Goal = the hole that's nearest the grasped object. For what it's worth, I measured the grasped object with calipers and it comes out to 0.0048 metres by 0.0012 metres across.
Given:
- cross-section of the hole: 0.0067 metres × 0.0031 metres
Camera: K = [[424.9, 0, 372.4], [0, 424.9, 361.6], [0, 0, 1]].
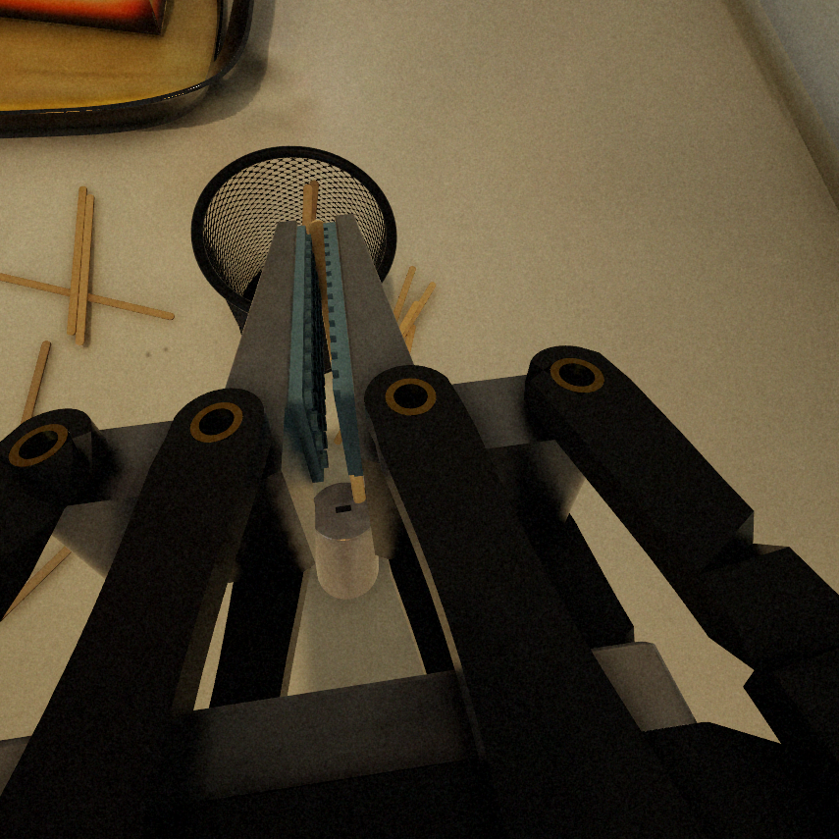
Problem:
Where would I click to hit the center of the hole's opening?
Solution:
(343, 508)

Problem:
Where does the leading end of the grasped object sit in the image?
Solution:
(360, 501)

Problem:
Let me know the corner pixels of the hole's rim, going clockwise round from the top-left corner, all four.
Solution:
(335, 507), (350, 504), (351, 510), (335, 513)

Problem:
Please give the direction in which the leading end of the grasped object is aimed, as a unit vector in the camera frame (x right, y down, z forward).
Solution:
[0.08, 0.82, 0.56]

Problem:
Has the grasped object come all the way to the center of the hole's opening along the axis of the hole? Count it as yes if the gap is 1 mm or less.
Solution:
no

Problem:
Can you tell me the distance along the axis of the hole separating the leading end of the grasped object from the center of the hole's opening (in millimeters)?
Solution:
12.5 mm

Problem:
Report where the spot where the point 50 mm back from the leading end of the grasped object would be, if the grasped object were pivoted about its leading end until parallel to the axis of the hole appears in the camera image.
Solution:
(356, 402)

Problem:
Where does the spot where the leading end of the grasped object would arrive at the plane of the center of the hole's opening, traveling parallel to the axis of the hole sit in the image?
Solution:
(361, 521)

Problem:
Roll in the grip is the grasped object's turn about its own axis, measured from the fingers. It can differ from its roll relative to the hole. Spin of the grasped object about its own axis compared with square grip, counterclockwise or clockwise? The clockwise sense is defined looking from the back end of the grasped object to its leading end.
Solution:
counterclockwise

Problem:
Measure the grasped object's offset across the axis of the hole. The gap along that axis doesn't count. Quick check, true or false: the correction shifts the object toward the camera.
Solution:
False

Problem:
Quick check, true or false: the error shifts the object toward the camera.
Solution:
True

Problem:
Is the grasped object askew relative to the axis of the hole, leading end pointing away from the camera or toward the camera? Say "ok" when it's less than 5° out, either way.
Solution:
ok

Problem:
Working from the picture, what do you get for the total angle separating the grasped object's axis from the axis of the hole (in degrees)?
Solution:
4°
